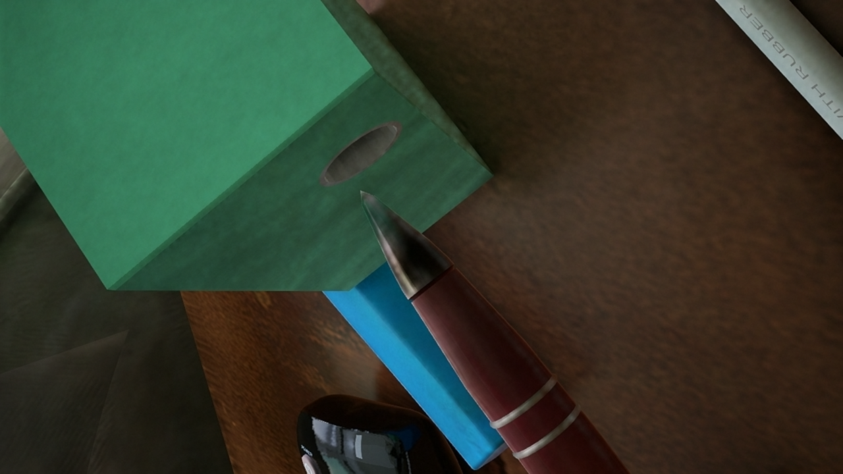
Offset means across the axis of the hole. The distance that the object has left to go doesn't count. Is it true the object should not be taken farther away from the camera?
Yes
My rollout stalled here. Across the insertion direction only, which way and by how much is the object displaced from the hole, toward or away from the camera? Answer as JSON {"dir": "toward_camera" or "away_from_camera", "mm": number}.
{"dir": "away_from_camera", "mm": 5}
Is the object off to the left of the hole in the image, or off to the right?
It's off to the left.
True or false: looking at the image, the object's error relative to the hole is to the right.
False
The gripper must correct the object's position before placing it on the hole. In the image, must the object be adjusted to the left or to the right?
To the right
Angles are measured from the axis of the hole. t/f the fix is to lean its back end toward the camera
true
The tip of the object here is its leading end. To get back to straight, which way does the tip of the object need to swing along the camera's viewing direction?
Away from the camera
